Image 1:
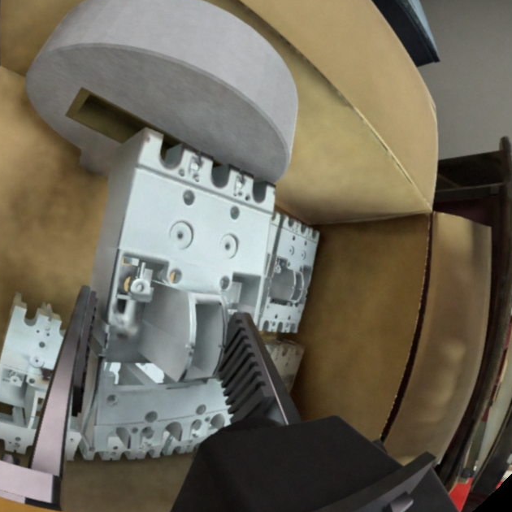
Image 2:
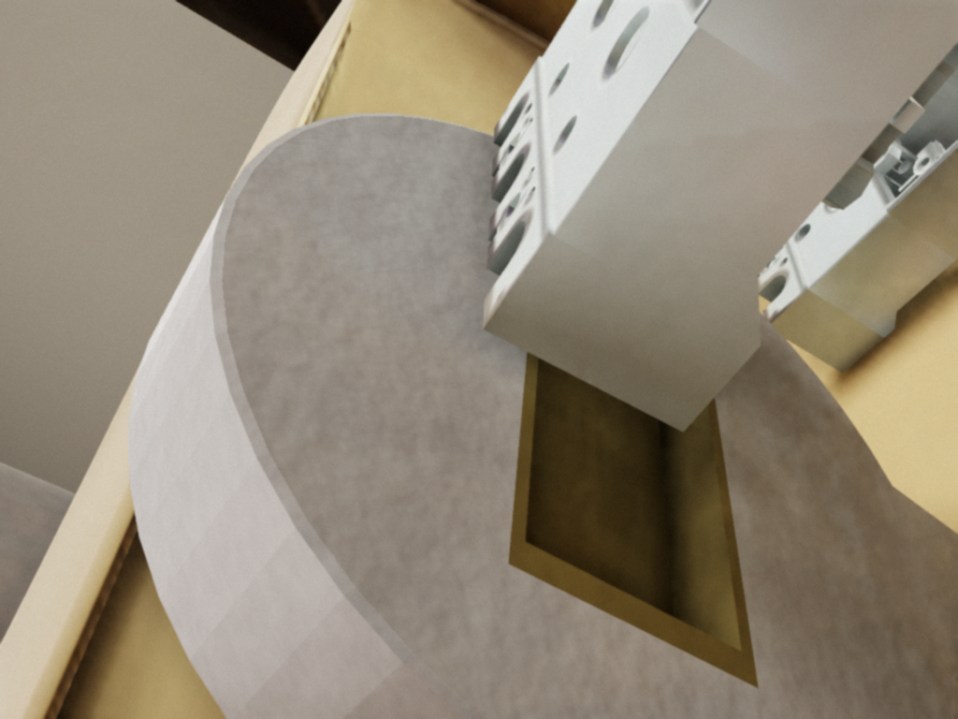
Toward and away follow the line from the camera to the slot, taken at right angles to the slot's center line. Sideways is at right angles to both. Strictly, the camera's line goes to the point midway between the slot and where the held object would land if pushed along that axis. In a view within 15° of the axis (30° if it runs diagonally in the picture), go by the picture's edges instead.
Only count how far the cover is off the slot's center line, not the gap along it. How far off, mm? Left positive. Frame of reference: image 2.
22.9 mm
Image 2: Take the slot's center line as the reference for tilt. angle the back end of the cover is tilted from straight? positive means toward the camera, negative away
-4°
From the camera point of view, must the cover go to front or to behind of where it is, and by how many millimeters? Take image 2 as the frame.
To front, 15.1 mm
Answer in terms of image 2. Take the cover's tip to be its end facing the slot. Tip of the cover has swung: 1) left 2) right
2
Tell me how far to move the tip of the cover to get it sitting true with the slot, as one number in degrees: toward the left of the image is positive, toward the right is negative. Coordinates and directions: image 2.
4°
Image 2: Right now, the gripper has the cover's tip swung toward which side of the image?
Right
